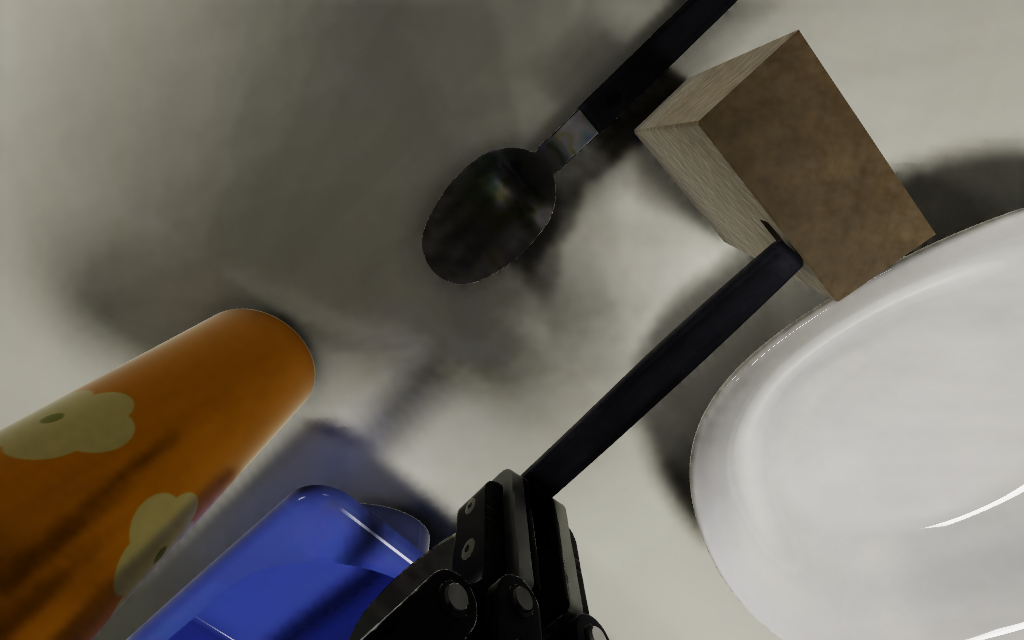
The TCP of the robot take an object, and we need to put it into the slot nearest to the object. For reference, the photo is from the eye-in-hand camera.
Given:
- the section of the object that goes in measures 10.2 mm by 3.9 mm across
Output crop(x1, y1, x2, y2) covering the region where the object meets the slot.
crop(620, 150, 870, 400)
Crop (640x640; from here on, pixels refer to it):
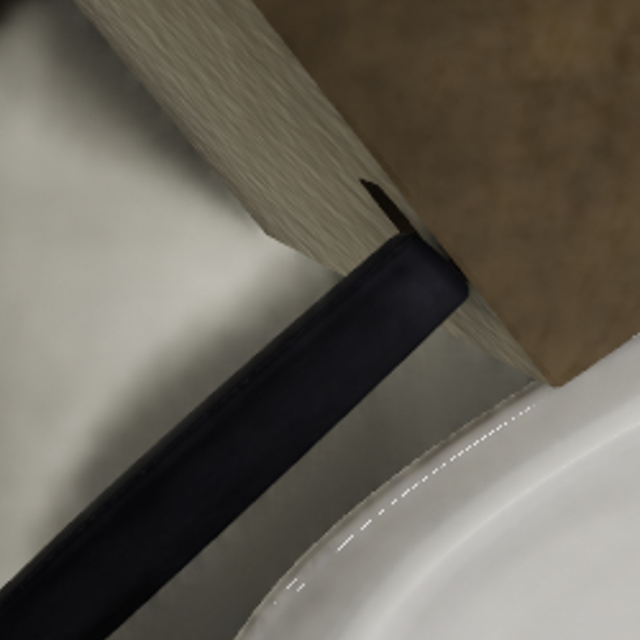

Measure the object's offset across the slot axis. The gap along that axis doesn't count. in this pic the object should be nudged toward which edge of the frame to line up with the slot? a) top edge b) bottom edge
a

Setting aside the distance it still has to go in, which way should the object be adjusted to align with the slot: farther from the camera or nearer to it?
Farther

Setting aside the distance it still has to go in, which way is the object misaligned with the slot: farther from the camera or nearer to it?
Nearer

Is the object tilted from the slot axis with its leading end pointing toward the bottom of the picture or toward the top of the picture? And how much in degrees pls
up, 6°

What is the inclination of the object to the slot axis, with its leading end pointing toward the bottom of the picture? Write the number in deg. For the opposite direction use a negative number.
-6

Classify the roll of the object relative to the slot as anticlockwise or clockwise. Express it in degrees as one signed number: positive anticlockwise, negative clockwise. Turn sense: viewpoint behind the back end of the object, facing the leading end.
5

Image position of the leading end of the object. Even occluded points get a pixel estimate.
[441, 257]

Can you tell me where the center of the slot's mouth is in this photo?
[401, 223]

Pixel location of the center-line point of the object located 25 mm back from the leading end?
[243, 439]

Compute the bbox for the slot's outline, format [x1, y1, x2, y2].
[359, 178, 442, 266]

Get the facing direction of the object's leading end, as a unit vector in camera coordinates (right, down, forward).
[0.64, -0.71, -0.29]

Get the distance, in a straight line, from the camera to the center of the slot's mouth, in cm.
13.6 cm

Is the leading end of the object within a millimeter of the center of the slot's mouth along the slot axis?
yes

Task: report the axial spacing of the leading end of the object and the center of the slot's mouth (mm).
0.4 mm

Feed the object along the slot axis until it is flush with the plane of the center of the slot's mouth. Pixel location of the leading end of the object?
[445, 254]
